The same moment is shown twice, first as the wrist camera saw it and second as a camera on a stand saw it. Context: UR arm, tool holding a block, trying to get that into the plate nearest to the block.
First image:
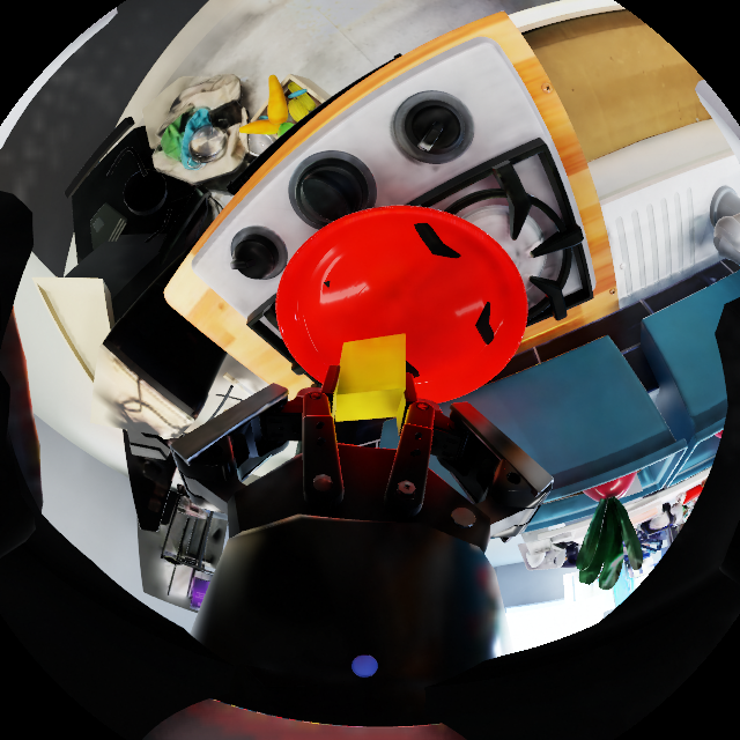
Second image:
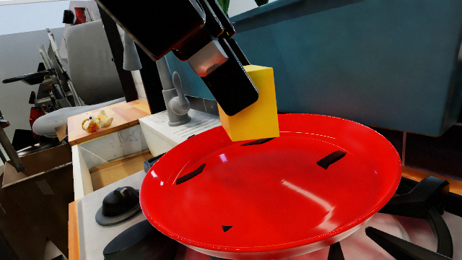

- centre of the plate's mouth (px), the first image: (401, 332)
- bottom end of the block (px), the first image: (372, 353)
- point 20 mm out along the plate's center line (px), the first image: (401, 352)
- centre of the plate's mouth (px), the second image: (258, 153)
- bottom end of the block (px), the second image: (246, 129)
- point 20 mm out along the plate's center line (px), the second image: (254, 129)
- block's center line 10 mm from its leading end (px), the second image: (244, 115)
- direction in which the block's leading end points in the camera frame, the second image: [0.16, 0.93, 0.33]
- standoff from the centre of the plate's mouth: 27.9 mm
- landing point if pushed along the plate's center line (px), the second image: (253, 166)
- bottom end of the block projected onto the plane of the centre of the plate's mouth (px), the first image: (375, 325)
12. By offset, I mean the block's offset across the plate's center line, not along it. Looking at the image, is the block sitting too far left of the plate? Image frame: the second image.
Yes
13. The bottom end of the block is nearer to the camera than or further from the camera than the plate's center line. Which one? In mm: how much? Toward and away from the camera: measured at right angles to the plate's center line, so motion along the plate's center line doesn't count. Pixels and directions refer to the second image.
nearer, 18.5 mm
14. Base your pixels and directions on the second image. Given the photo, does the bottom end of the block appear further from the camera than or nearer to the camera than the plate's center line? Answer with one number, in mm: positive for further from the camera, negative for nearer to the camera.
-18.5
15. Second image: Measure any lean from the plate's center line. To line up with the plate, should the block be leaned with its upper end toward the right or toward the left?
Its upper end should be leaned toward the left.
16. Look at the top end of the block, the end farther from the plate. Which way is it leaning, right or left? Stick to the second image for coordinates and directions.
Right
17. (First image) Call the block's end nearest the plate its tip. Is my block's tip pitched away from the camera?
No.
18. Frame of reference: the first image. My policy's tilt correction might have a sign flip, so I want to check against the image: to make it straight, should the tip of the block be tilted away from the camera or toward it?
The tip should be tilted away from the camera.
